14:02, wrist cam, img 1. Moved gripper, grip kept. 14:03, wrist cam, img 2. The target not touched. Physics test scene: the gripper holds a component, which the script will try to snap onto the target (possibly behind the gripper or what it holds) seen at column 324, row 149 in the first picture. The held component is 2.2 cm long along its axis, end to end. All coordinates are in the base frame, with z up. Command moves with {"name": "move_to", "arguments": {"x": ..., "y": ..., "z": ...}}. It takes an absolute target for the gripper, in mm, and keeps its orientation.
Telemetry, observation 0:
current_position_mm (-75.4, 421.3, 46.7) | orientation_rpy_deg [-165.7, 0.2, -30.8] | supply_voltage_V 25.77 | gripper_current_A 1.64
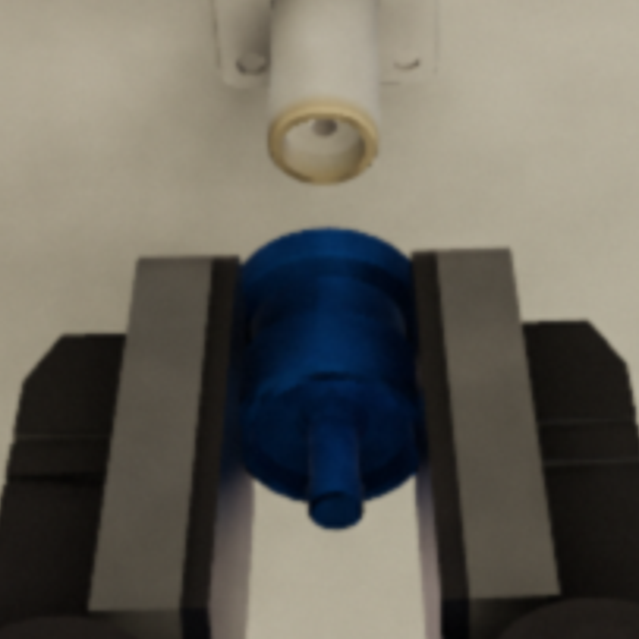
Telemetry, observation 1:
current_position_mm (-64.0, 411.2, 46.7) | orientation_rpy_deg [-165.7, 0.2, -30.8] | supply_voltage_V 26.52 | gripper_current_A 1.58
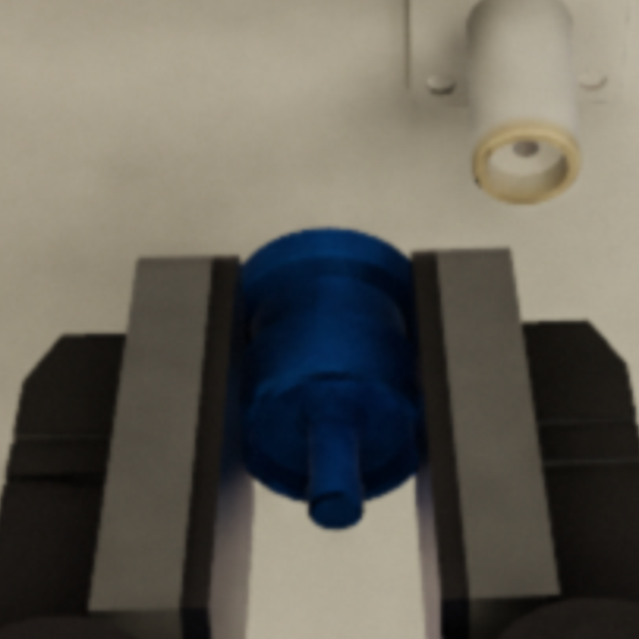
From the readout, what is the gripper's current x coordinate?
-64.0

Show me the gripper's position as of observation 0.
(-75.4, 421.3, 46.7)

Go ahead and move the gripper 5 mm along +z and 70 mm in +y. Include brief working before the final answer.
Now at (-64.0, 411.2, 46.7)
Move by (0.0, 70.0, 5.0)
x: -64.0 + 0.0 = -64.0
y: 411.2 + 70.0 = 481.2
z: 46.7 + 5.0 = 51.7
Answer: {"name": "move_to", "arguments": {"x": -64.0, "y": 481.2, "z": 51.7}}
